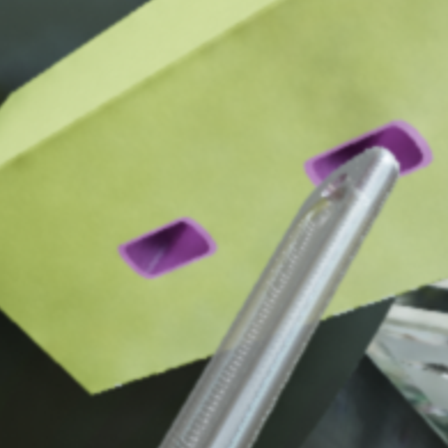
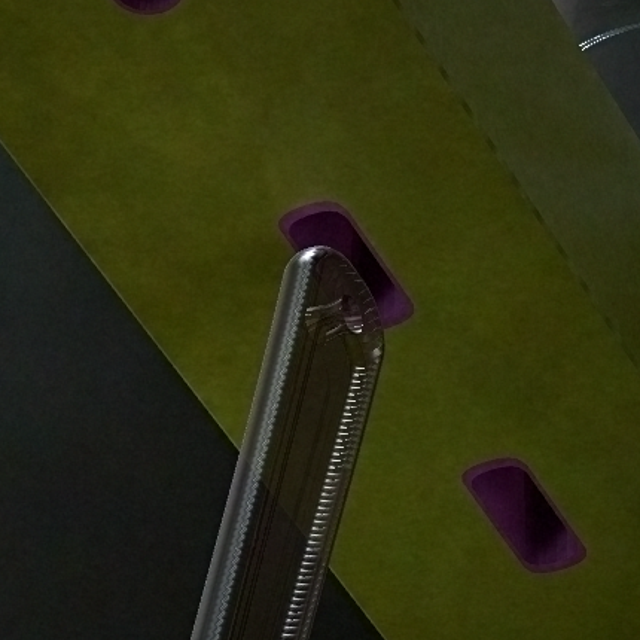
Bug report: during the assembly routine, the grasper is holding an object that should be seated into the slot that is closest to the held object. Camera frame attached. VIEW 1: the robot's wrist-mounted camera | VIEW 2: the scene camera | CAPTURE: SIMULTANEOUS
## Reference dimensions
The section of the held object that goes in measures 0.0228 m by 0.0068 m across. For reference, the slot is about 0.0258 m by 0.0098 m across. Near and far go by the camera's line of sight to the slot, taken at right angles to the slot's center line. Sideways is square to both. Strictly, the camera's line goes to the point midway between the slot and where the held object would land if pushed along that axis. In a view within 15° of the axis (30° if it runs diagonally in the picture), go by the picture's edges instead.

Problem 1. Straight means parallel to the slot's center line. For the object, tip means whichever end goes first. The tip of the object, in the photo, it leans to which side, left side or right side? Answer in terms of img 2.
right
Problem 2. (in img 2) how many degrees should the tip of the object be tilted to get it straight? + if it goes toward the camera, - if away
+6°
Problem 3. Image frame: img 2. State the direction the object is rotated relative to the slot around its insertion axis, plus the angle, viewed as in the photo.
counterclockwise, 4°
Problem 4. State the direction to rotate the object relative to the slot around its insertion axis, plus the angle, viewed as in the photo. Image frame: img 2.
clockwise, 4°
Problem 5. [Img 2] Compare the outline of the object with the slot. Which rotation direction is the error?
Counterclockwise
